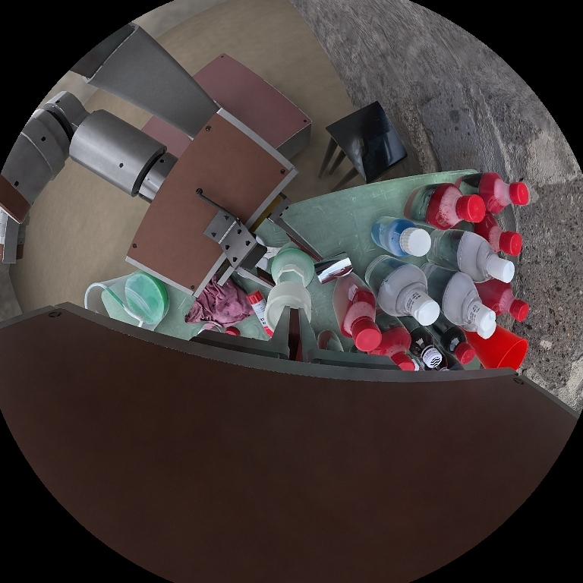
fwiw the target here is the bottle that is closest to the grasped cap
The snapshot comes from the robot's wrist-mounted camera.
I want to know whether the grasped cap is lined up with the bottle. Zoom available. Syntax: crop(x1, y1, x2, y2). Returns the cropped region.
crop(240, 240, 340, 340)
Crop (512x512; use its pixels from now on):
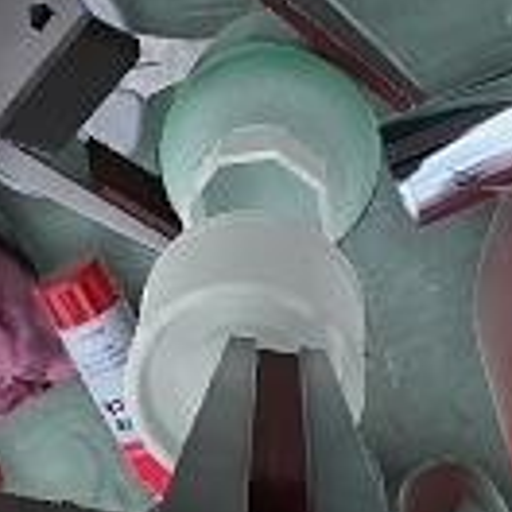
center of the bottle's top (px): (256, 223)
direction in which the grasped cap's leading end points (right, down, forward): [0.04, -0.35, 0.94]
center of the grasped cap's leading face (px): (253, 311)
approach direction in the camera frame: [0.05, -0.33, 0.94]
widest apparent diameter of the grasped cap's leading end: 219 px
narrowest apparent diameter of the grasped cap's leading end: 201 px
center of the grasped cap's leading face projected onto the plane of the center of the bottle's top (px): (264, 247)
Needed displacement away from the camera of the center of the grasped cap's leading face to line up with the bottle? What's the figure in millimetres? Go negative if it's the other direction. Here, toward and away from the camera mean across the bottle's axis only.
-3.9
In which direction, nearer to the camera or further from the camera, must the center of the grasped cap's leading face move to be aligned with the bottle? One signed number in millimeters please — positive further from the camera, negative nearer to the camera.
-3.9
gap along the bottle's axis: 28.3 mm
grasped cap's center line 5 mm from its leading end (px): (251, 325)
